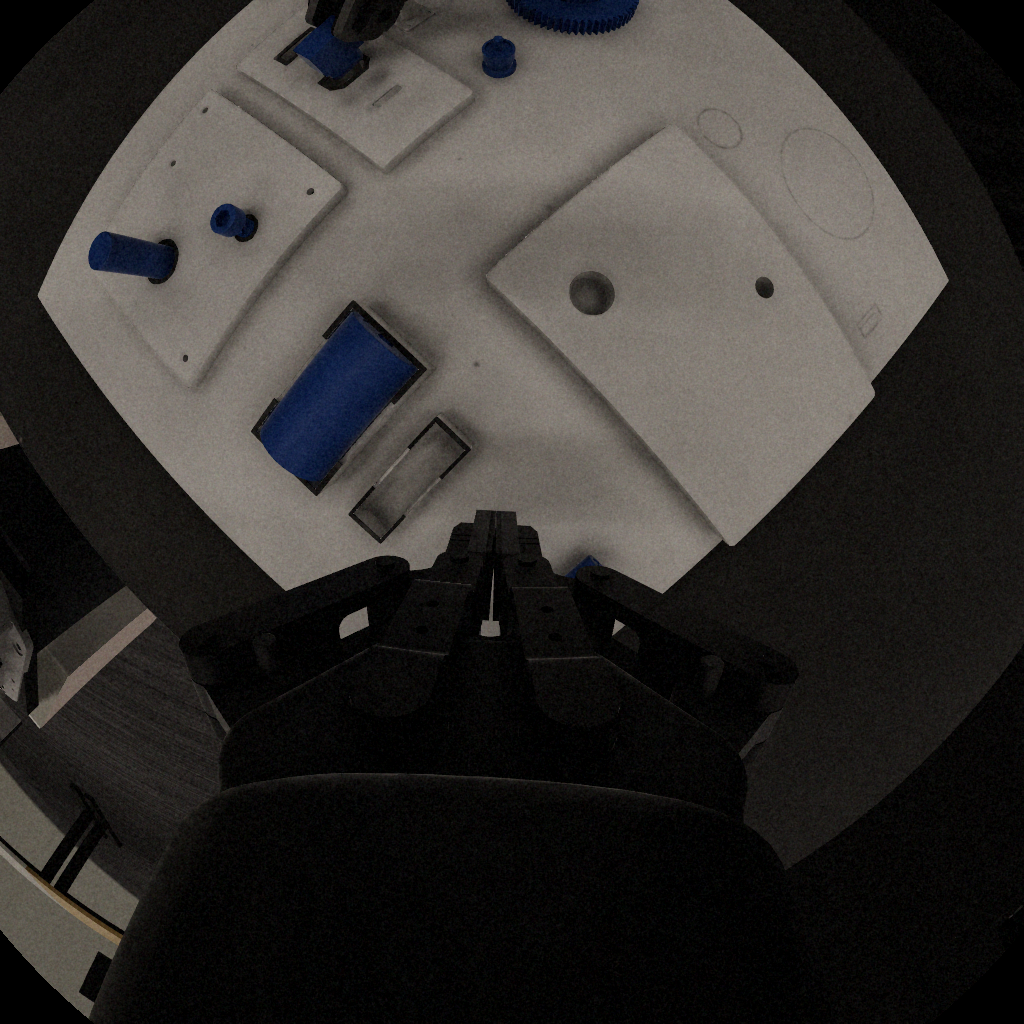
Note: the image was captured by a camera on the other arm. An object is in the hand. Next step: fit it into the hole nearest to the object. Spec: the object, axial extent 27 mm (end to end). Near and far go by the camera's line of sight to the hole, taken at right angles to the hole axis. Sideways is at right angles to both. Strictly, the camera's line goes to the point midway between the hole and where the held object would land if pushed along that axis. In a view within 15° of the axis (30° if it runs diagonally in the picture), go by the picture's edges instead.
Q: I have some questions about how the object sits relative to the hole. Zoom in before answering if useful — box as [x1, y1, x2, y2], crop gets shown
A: [300, 0, 400, 100]
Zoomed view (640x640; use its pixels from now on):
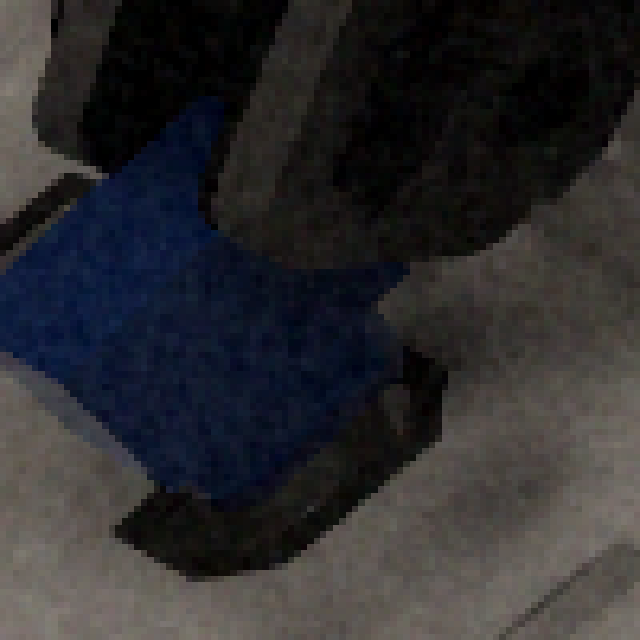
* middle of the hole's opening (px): [295, 460]
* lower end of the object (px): [298, 417]
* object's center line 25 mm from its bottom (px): [141, 244]
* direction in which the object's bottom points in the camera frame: [0.08, -0.38, 0.92]
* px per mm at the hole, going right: 14.9
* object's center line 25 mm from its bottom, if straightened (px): [179, 216]
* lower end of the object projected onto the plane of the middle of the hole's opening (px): [315, 447]
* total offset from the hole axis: 0.17 cm
